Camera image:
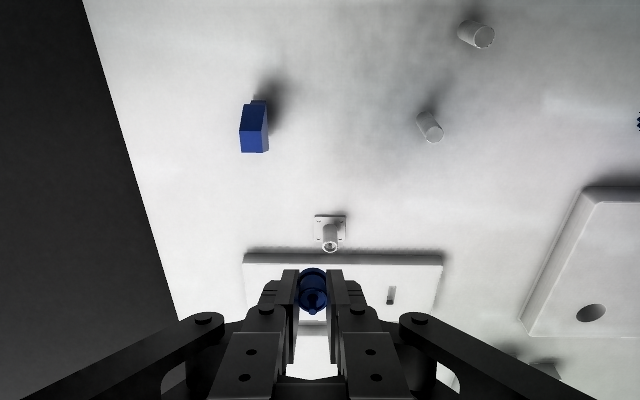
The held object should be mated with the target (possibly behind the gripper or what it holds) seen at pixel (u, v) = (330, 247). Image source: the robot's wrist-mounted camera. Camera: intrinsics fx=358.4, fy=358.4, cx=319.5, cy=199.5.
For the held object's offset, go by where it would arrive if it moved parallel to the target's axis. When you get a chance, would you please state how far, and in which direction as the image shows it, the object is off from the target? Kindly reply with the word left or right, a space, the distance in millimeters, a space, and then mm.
left 8.6 mm
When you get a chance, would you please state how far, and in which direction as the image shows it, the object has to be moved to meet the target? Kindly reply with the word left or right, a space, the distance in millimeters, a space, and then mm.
right 8.6 mm
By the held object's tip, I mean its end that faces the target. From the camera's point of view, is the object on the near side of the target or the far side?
The near side.
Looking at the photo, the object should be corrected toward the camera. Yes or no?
No
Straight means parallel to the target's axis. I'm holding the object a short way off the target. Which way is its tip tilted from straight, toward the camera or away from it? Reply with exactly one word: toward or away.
away
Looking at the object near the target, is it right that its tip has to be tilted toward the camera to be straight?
Yes
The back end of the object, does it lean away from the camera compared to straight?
No
